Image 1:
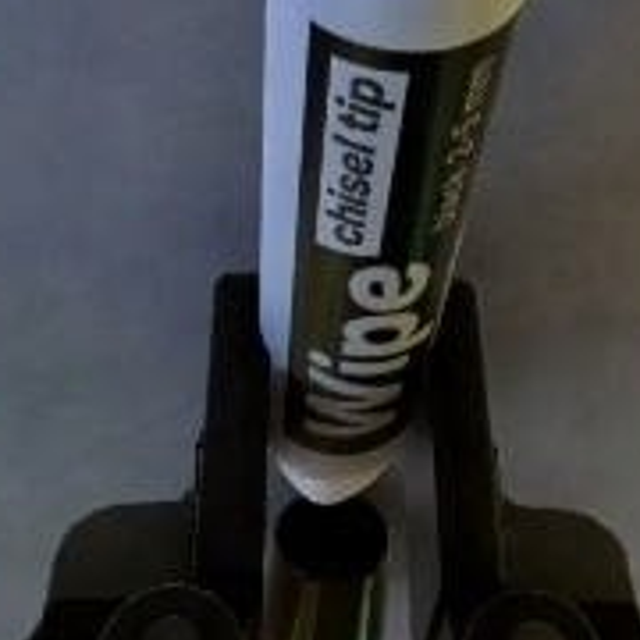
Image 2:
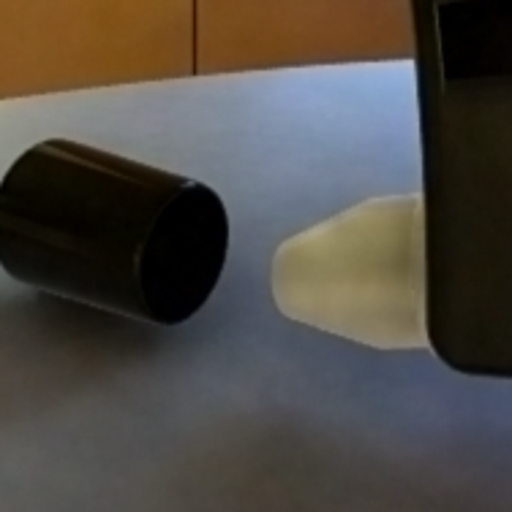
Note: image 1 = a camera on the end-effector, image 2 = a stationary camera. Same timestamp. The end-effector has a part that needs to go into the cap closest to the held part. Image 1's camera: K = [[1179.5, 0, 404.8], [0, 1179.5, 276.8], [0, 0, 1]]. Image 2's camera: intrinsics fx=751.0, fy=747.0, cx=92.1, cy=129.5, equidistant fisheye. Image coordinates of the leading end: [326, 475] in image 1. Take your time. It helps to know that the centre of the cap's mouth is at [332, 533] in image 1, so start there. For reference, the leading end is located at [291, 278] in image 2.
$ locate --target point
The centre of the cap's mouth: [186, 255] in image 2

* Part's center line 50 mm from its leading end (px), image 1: [356, 267]
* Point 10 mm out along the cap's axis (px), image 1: [339, 486]
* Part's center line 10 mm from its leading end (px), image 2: [380, 273]
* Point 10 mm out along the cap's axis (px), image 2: [262, 278]
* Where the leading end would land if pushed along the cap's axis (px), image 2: [196, 250]
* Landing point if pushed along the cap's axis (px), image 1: [319, 534]

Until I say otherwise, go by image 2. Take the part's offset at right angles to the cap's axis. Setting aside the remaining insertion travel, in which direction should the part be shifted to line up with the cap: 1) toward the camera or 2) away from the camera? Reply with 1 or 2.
1

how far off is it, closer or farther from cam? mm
farther, 2 mm

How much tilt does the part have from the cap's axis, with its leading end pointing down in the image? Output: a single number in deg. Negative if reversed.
16

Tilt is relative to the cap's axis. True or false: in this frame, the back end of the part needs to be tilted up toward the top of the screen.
False
